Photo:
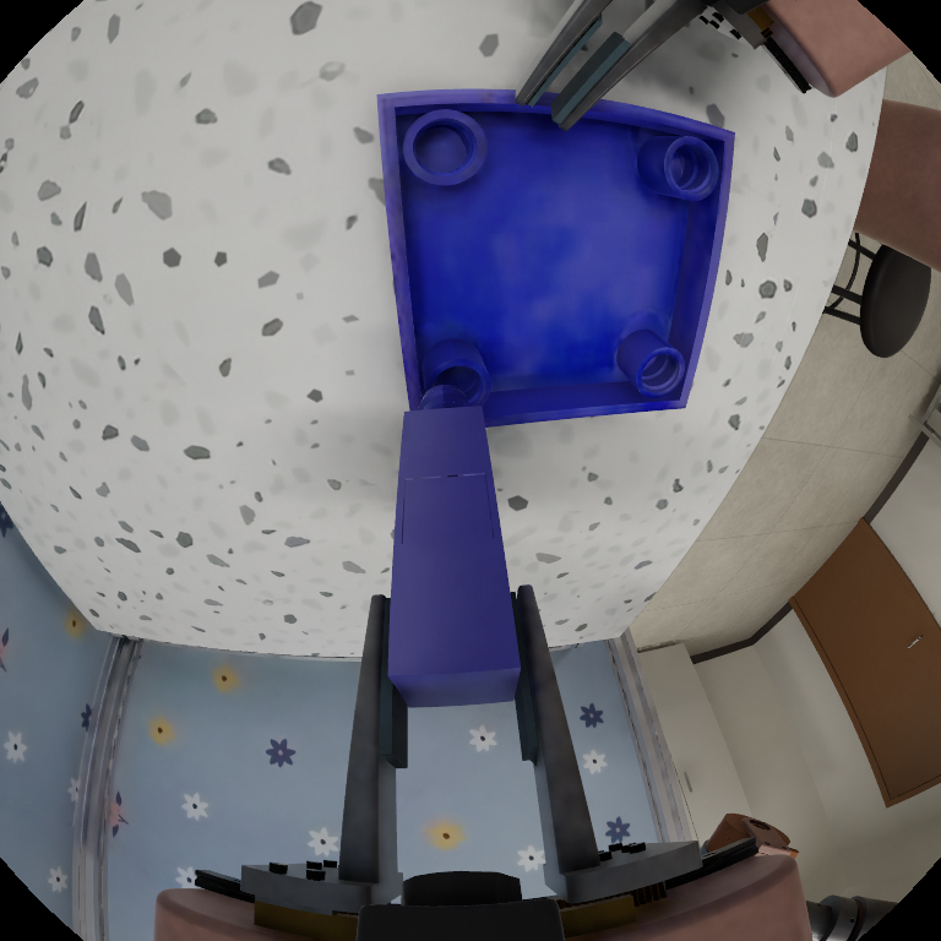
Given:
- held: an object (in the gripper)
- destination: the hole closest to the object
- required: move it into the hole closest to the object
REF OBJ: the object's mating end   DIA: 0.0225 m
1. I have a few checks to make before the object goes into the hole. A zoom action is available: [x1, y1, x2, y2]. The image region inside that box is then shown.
[320, 300, 550, 530]
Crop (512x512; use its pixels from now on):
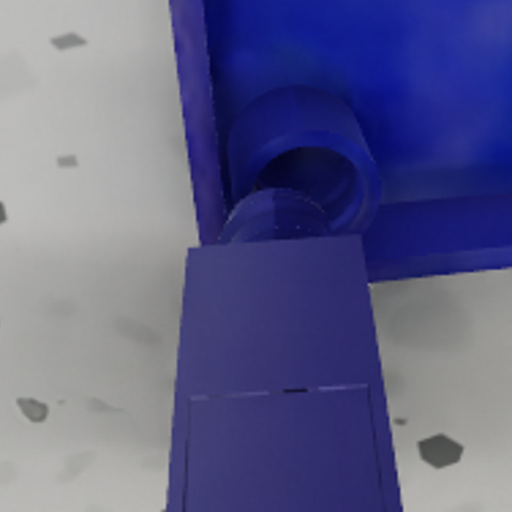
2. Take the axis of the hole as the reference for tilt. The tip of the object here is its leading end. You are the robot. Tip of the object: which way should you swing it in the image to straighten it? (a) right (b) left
b
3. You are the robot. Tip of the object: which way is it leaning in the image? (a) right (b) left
a
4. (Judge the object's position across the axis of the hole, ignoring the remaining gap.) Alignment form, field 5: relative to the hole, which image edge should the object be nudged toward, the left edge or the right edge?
Right edge
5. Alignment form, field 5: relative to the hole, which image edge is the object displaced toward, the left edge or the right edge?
Left edge
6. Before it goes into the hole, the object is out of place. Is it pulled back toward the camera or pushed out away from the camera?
Pulled back
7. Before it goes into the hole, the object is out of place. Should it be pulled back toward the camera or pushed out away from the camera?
Pushed out
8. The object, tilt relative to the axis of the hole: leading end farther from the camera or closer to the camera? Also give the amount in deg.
Closer, 2°
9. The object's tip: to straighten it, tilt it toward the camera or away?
Away, by 2°.
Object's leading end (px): [277, 229]
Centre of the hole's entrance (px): [307, 196]
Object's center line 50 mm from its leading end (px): [284, 403]
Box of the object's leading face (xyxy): [226, 186, 328, 269]
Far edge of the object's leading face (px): [287, 269]
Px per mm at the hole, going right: 4.6
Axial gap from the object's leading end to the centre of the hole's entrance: 17 mm
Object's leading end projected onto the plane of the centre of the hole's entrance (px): [269, 189]
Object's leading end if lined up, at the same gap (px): [318, 237]
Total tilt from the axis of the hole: 5°
